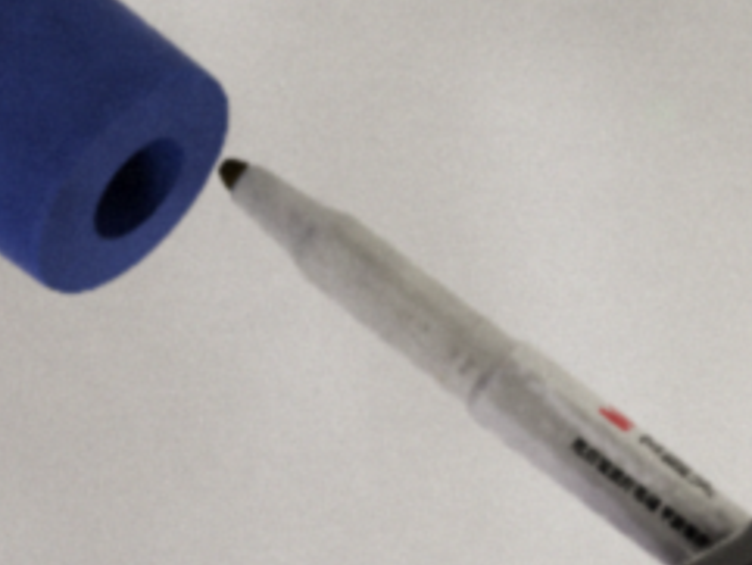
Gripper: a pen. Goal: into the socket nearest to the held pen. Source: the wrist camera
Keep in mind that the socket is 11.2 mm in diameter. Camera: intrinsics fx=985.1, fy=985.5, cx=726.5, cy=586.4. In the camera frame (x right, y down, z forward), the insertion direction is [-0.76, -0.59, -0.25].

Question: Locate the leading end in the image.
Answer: (223, 165)
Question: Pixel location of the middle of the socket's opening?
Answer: (140, 189)
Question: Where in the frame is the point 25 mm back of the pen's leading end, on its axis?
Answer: (442, 335)
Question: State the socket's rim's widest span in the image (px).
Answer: 125
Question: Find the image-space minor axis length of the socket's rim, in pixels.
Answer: 55
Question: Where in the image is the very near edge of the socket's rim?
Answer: (115, 172)
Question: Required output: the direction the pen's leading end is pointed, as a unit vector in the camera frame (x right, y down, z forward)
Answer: [-0.77, -0.59, -0.23]
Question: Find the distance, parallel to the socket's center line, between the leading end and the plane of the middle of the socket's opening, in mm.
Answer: 2 mm
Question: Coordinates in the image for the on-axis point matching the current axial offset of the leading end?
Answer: (164, 207)
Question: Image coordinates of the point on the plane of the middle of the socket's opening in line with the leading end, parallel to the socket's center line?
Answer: (200, 147)
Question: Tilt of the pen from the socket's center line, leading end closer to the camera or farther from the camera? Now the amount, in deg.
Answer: 1 degree farther
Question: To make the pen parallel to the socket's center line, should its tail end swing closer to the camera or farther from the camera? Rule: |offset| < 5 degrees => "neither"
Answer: neither
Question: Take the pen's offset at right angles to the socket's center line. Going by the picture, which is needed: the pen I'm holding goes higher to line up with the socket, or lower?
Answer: lower
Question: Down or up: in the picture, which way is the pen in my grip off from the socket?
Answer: up
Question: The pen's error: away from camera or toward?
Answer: Away from the camera.
